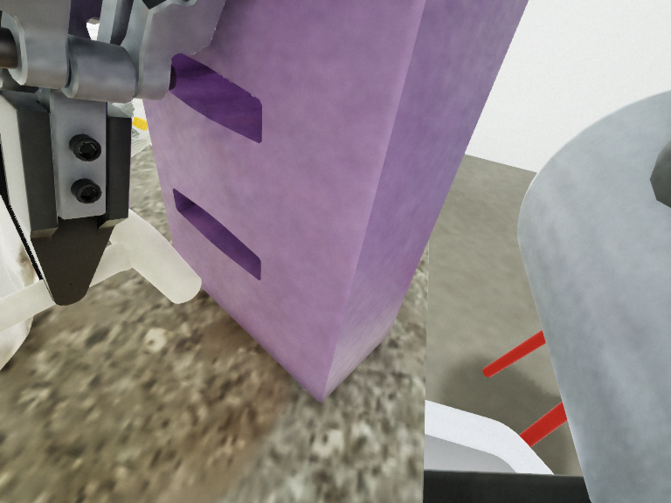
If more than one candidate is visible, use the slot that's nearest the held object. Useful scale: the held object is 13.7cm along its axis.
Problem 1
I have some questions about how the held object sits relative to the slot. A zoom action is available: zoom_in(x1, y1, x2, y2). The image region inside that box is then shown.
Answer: zoom_in(0, 80, 380, 460)
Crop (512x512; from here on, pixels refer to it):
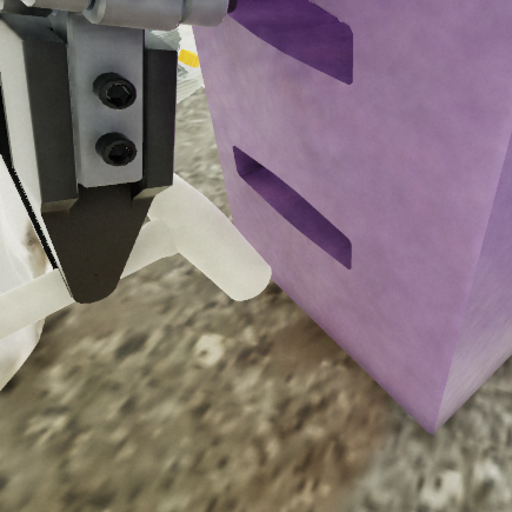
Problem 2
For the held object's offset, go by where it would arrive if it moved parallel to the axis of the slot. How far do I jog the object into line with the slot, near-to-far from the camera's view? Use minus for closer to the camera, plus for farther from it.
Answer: -3 mm
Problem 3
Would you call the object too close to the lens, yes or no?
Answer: No
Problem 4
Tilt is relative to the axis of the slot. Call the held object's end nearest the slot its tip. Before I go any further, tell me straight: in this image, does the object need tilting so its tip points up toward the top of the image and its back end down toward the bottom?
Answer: No
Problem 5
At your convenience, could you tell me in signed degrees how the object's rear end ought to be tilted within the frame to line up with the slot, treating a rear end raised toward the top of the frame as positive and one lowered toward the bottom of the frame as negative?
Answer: +4°
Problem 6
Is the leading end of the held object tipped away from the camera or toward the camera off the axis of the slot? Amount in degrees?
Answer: 3 degrees toward
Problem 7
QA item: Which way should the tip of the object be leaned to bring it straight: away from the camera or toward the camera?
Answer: The tip should be leaned 3° away from the camera.
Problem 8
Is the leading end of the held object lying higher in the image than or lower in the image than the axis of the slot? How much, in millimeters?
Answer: 6 mm higher
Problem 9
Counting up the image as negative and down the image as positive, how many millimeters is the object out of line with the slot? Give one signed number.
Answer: -6 mm
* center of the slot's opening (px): [287, 203]
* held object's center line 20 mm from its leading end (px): [136, 249]
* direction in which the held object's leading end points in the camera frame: [0.66, -0.49, 0.57]
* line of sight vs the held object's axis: 76 degrees
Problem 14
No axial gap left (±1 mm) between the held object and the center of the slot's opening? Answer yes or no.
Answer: no
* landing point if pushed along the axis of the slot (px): [274, 186]
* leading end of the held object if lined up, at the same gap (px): [231, 228]
